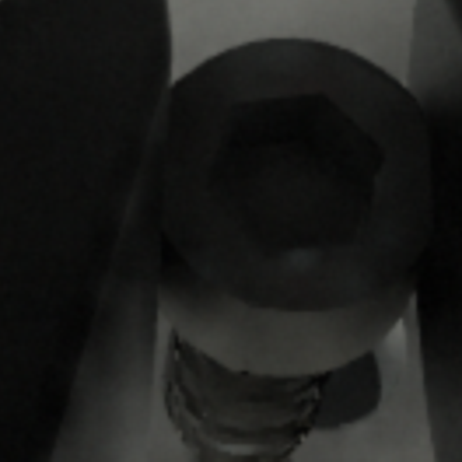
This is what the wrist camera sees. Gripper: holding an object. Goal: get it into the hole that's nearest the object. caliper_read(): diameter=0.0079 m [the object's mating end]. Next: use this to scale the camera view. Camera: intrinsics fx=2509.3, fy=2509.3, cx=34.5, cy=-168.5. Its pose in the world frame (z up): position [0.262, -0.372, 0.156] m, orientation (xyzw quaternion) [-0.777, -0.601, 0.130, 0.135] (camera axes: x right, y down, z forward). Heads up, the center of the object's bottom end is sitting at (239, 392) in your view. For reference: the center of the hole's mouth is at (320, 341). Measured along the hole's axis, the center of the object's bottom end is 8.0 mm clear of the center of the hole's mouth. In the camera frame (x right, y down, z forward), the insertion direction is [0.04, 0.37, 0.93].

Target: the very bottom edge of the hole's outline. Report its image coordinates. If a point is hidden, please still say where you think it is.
(323, 427)

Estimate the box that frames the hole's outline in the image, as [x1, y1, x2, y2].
[236, 259, 403, 427]

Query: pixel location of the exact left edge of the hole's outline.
(235, 342)

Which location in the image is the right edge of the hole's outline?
(404, 340)

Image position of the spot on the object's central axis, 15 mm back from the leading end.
(266, 285)

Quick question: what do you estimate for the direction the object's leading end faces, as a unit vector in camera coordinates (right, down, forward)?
[-0.01, 0.51, 0.86]

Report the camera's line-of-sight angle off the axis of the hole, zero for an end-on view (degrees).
10.8°

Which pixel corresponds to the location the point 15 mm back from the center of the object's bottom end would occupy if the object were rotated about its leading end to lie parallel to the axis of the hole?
(252, 339)

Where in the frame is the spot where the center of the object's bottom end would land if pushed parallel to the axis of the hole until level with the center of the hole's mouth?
(234, 416)

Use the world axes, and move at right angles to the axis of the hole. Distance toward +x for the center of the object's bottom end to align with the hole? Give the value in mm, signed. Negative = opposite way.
-3

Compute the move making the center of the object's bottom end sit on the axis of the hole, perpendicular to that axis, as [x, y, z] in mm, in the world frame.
[-2.7, 5.5, 0.0]

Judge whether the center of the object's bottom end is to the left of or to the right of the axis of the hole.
Left

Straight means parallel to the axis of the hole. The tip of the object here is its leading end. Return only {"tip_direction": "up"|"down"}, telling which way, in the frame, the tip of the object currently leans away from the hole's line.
{"tip_direction": "down"}

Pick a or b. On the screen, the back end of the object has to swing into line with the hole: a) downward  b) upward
a

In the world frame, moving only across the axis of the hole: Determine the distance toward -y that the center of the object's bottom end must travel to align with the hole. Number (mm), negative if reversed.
-6

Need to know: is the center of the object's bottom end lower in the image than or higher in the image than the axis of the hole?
Lower

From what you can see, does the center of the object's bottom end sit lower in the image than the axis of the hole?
Yes

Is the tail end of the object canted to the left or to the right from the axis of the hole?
Right

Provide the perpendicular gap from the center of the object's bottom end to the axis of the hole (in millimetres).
6 mm
